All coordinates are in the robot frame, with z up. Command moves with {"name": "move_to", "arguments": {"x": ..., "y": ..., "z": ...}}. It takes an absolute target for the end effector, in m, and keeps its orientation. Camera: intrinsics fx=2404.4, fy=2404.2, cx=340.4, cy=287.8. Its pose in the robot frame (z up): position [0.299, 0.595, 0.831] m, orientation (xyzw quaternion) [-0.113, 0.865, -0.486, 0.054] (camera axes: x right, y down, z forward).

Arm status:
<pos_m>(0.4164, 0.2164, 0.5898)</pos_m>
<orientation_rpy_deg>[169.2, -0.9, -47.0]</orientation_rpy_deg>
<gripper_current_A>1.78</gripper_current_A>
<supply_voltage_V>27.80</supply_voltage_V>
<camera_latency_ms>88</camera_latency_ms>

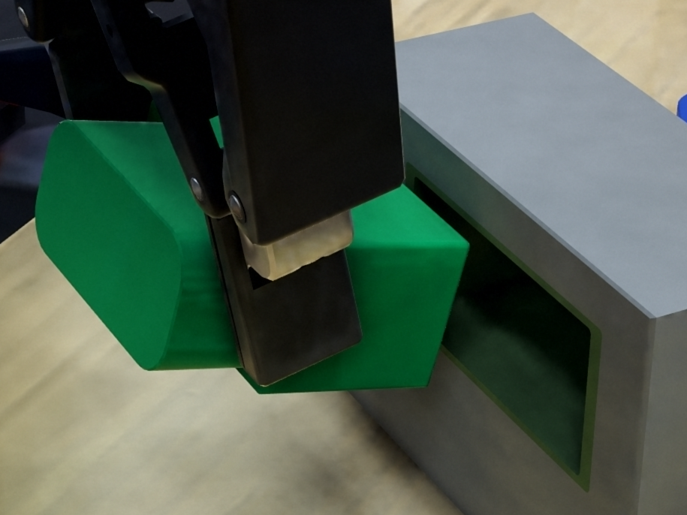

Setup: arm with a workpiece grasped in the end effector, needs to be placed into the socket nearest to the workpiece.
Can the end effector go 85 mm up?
{"name": "move_to", "arguments": {"x": 0.4164, "y": 0.2164, "z": 0.6748}}
